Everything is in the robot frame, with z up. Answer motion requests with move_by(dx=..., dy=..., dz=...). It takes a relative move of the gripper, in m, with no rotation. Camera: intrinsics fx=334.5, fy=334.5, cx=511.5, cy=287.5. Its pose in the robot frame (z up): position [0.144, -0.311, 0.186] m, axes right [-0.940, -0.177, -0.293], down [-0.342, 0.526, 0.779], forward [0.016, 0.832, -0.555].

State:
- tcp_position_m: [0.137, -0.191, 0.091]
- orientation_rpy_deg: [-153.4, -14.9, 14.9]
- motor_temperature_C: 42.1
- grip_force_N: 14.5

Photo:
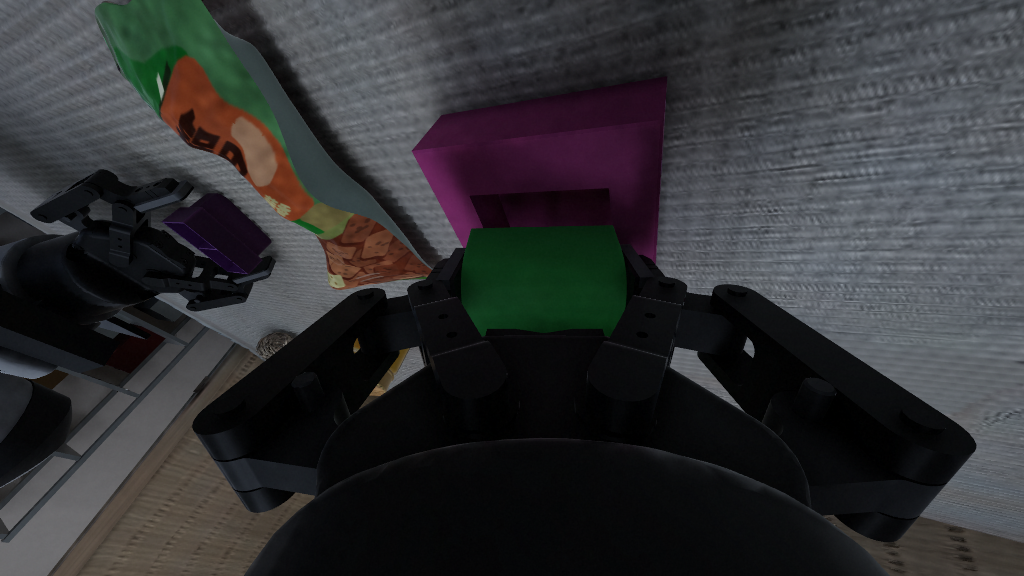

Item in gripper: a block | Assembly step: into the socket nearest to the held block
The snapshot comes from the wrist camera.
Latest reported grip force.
14.5 N
